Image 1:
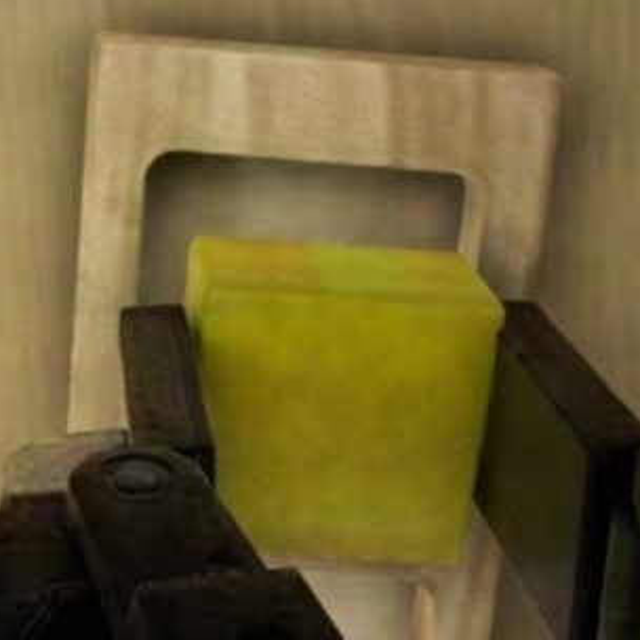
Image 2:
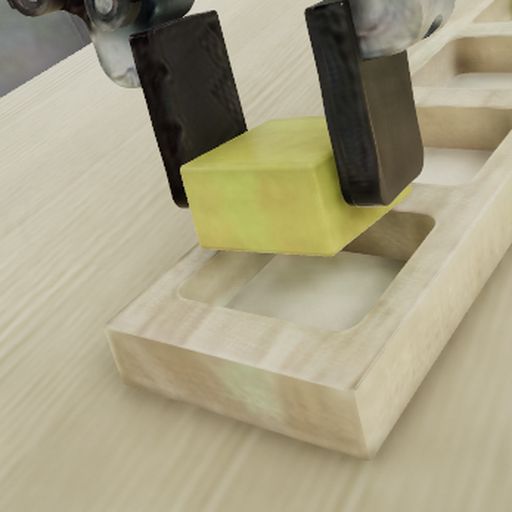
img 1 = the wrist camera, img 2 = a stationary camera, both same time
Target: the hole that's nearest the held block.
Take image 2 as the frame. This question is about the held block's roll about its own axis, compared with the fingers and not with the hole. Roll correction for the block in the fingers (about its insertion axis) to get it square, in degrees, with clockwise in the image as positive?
-5°
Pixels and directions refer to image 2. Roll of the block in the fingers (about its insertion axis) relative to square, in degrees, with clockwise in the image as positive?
5°
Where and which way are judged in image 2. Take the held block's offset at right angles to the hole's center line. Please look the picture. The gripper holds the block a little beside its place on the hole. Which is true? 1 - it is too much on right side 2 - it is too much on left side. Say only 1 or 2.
1
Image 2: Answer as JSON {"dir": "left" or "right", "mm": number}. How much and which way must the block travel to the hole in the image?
{"dir": "left", "mm": 1}
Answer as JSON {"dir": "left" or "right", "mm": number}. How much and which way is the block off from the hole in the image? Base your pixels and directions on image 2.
{"dir": "right", "mm": 1}
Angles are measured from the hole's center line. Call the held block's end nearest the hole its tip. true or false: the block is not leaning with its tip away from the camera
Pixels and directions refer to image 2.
true
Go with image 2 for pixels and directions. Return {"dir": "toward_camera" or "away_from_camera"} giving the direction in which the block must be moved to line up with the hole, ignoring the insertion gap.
{"dir": "toward_camera"}
